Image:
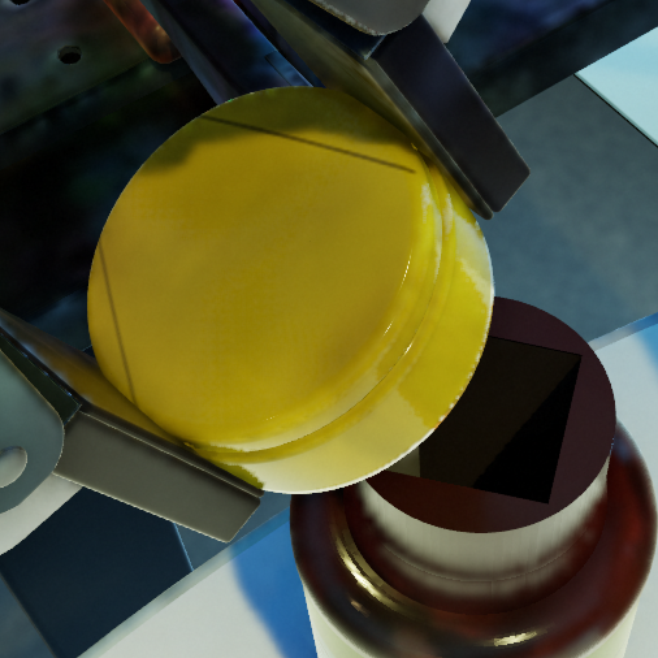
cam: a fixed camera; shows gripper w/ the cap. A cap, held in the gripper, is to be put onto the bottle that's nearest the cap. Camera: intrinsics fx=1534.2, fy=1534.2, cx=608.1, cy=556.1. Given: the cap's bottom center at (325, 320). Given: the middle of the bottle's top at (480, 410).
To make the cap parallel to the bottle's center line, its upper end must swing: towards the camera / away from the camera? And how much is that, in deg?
5.9 deg away

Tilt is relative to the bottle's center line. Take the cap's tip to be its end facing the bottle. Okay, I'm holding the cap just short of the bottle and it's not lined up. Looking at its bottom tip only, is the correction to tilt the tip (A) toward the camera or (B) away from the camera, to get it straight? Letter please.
A

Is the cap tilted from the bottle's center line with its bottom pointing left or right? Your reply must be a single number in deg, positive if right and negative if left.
24.9

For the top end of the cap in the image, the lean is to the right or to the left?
left

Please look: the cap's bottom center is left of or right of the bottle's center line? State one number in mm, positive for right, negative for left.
-17.0

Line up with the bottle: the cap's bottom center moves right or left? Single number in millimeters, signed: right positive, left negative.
17.0

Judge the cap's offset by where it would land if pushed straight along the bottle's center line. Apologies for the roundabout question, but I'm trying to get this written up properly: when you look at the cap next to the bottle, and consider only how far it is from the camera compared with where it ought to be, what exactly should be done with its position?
Move it closer to the camera

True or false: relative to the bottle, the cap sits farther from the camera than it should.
True
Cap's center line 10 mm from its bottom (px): (278, 281)
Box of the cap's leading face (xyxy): [169, 157, 493, 493]
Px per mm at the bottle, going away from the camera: 7.3
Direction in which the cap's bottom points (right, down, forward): [0.32, 0.28, 0.90]
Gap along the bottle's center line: 15.3 mm
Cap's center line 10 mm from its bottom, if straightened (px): (318, 267)
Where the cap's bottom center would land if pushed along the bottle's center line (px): (335, 393)
